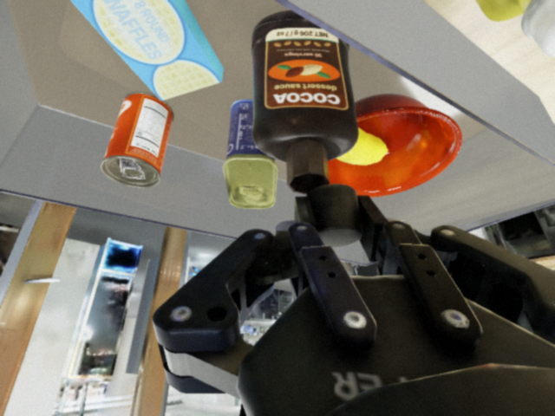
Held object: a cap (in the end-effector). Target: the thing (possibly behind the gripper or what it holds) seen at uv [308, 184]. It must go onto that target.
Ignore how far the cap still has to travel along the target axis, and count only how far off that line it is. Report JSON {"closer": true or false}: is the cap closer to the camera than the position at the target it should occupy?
{"closer": false}
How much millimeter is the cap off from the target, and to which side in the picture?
12.3 mm to the right
